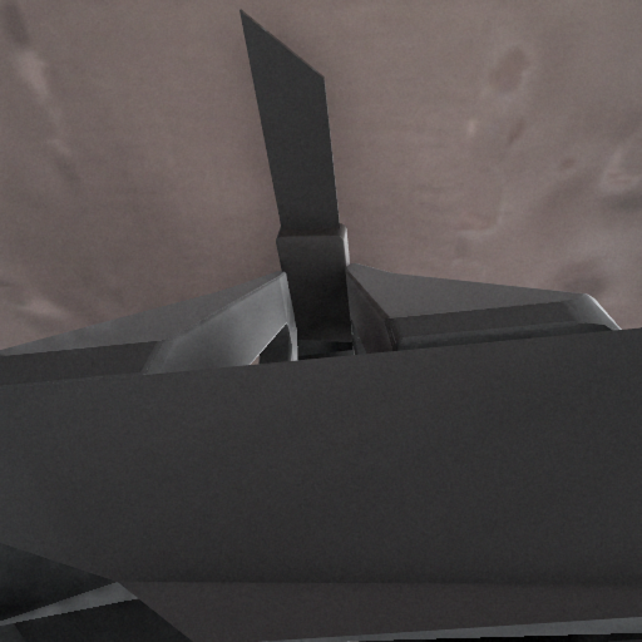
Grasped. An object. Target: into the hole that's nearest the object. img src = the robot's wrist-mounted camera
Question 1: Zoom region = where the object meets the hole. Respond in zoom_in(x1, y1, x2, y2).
zoom_in(160, 110, 440, 390)
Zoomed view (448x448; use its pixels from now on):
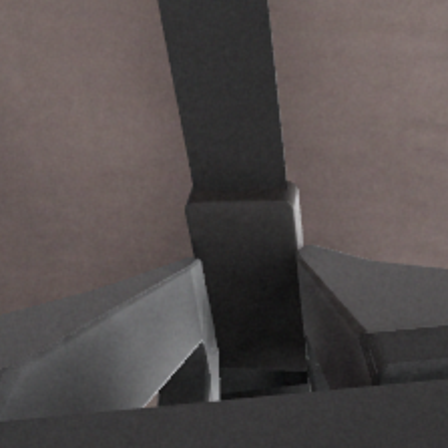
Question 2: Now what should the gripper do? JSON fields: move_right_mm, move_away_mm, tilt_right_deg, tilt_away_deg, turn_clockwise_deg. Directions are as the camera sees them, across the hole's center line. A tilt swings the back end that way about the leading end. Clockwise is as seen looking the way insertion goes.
{"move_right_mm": 0.2, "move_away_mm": 0.6, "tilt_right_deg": 1, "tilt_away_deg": 1, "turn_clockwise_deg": -11}
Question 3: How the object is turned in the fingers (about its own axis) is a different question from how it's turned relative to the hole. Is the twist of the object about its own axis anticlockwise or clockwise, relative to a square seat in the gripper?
Clockwise
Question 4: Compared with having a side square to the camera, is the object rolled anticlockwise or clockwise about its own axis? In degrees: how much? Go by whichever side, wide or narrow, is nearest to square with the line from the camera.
Clockwise, 13°
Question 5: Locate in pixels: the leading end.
[265, 360]
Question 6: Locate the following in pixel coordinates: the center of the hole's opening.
[267, 363]
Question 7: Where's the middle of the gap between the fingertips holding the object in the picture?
[256, 294]
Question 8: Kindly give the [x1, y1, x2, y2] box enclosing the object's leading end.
[216, 348, 313, 373]
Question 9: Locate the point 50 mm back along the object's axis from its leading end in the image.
[217, 37]
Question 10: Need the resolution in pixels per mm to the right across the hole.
6.6
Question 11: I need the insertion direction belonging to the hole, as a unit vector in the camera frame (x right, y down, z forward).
[0.10, 0.74, 0.66]
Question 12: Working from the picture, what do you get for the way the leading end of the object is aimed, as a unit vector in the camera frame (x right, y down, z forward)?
[0.11, 0.73, 0.67]
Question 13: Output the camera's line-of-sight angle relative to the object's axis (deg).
46°
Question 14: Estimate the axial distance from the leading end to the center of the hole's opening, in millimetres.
1.3 mm
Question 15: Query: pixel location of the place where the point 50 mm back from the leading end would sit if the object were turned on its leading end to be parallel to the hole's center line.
[224, 33]
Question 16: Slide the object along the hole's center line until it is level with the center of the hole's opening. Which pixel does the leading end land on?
[266, 366]
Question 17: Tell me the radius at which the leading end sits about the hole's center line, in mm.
0.6 mm
